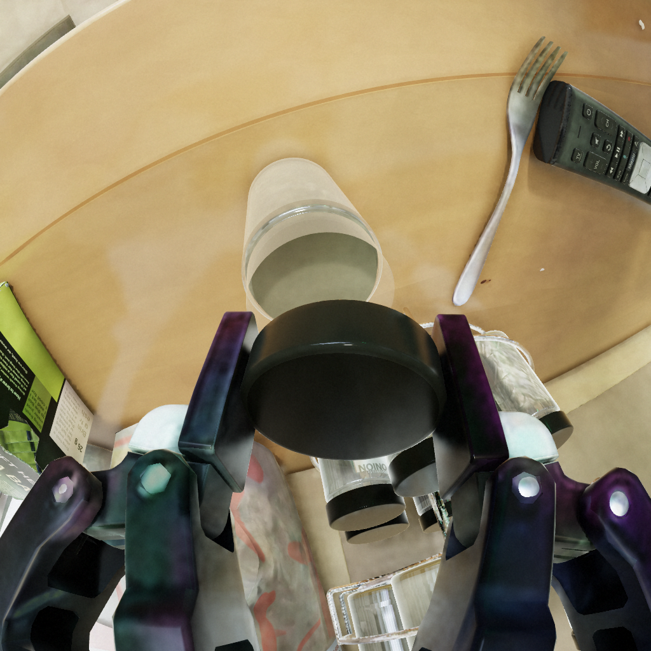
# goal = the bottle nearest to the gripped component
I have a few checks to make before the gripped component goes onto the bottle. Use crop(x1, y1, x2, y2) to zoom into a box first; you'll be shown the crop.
crop(190, 160, 510, 480)
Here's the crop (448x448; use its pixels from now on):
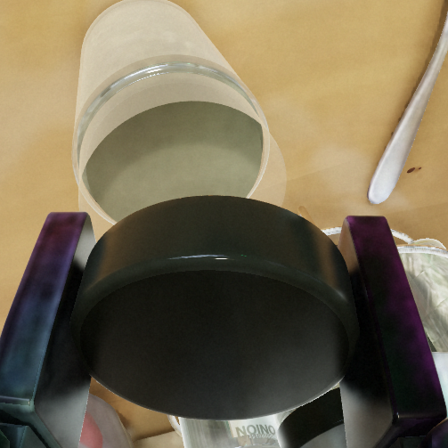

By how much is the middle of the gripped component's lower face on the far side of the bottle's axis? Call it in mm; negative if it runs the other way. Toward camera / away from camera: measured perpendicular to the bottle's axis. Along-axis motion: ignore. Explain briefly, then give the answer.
Leading end at (216, 299), bottle at (175, 166)
Gap along the axis ≈ 30.1 mm
Pushed straight on, it lands at (186, 198)
Its miss has a component of 33.8 px farther from the camera
Scale that way ≈ 3.9 px/mm
Offset = 33.8 / 3.9 = 8.7 mm
So: 8.7

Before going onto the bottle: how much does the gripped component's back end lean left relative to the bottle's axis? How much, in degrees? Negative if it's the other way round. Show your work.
Leading end at (216, 299)
10 mm back along its center line: (214, 349)
If it were straight, that would be at (229, 346)
The difference has a component of 15.9 px left
At about 6.43 px/mm, that's 15.9 / 6.43 = 2.5 mm
Its back end leans asin(2.5 / 10) = 14° that way, so its leading end points right
So: 14

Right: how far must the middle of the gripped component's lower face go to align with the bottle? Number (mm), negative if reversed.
-0.2

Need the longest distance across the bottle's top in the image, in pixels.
177 px

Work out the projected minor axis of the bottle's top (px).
149 px

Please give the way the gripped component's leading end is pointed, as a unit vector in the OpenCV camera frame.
[0.07, -0.67, 0.74]

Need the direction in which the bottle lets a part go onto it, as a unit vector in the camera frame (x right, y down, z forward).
[-0.17, -0.62, 0.76]
